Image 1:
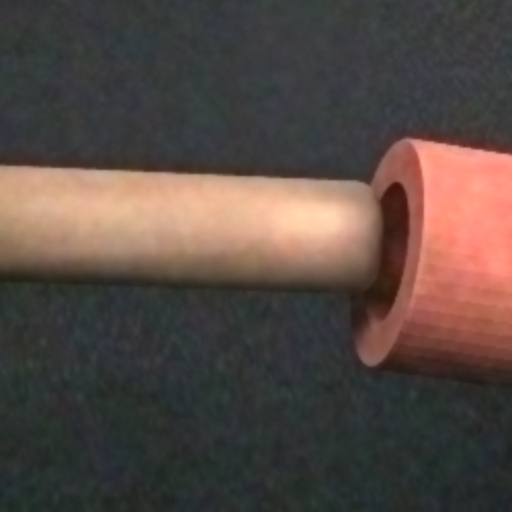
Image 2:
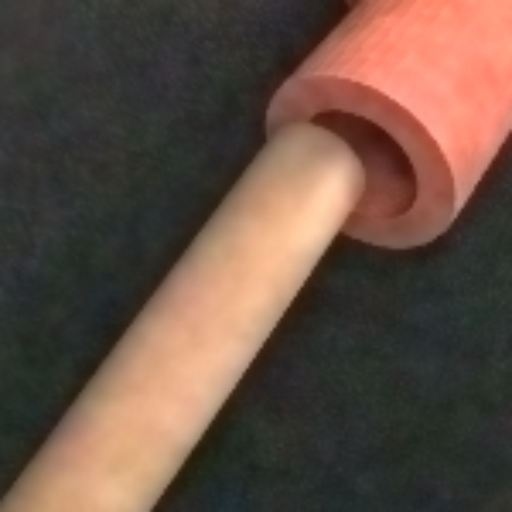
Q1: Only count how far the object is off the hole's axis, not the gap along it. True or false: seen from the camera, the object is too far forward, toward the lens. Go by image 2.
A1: False
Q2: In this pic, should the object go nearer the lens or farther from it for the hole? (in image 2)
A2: Nearer
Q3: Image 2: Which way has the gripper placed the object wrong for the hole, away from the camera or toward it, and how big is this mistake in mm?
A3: Away from the camera, 2 mm.
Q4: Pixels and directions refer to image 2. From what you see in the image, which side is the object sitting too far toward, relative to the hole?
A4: The left
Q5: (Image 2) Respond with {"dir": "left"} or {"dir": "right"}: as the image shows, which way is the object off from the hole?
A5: {"dir": "left"}
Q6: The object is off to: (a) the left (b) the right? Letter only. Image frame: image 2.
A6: a
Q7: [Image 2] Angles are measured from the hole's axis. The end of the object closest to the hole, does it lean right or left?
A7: It leans left.
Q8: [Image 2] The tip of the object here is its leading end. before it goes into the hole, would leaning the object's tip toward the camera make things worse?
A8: yes
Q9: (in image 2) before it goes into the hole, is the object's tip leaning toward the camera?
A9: yes
